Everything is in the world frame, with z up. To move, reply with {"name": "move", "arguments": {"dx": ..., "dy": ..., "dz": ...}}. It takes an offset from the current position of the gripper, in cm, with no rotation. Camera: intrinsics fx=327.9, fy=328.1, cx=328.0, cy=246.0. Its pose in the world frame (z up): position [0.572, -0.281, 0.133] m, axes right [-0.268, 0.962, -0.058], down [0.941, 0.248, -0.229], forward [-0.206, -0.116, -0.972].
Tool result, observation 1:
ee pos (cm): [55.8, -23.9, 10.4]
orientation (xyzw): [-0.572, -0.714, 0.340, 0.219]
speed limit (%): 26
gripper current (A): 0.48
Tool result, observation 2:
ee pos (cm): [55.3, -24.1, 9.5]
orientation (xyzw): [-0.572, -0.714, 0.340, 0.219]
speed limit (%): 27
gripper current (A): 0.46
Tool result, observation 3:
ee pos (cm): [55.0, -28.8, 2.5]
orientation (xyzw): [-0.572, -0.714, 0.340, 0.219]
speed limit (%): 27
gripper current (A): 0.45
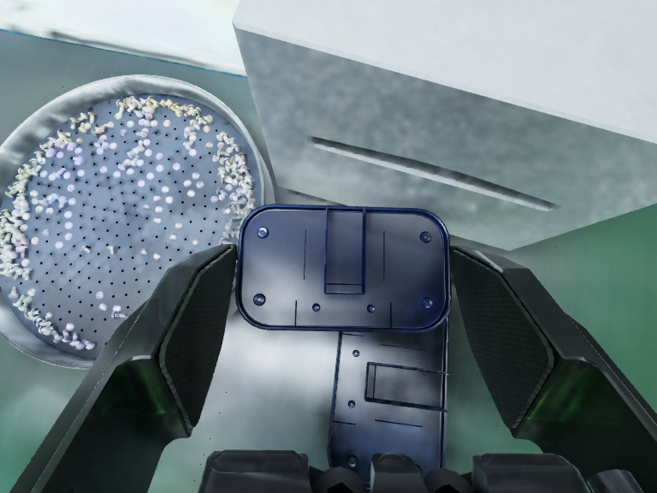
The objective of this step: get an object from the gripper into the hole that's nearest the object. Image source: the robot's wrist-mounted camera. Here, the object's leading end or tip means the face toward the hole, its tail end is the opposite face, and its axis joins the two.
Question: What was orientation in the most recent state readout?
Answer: [-0.572, -0.714, 0.340, 0.219]

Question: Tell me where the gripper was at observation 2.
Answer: [55.3, -24.1, 9.5]

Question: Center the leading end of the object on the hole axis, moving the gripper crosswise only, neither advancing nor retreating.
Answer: {"name": "move", "arguments": {"dx": 0.0, "dy": 2.3, "dz": 2.0}}
